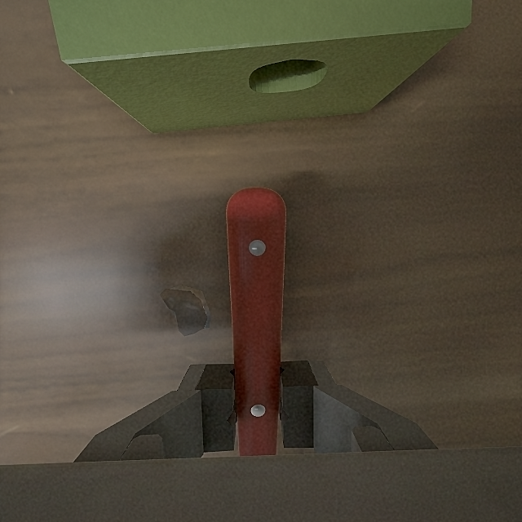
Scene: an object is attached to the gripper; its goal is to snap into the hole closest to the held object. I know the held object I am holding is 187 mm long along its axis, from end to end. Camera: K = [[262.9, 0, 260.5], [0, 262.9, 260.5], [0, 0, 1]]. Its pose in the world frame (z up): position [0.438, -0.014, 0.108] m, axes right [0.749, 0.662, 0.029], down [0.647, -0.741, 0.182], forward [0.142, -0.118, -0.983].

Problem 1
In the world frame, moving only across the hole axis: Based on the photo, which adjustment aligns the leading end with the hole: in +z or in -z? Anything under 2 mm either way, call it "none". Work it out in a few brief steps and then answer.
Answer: Move right ≈ 10.8 mm, along [0.68, 0.73, 0.09]
Move away from the camera ≈ 1.3 mm, along [0.06, 0.07, -1.00]
z: 10.8 × 0.09 + 1.3 × -1.0 = -0.3 mm
=> none
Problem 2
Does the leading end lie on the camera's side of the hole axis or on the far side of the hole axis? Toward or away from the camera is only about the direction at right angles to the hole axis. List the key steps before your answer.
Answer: Leading end at (256, 187), hole at (287, 78)
Gap along the axis ≈ 26.2 mm
Pushed straight in, it lands at (245, 81)
Its miss has a component of 2.4 px towards the camera
Scale that way ≈ 1.89 px/mm
Offset = 2.4 / 1.89 = 1.3 mm
=> camera's side
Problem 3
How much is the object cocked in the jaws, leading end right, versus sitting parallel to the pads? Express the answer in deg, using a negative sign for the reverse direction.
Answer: 1
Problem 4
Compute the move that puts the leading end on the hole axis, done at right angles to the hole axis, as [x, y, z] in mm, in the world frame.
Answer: [7.3, 8.0, -0.3]
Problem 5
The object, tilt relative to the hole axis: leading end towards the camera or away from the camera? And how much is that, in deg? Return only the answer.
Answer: 0°
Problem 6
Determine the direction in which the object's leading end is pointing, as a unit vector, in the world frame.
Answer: [-0.66, 0.75, 0.01]
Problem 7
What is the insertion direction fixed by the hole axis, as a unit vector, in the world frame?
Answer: [-0.73, 0.68, 0.00]
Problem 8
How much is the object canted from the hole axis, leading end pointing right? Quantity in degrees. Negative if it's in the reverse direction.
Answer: 6
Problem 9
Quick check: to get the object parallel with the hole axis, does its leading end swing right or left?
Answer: left
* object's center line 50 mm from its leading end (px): (257, 353)
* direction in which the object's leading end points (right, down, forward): [0.00, -0.98, -0.19]
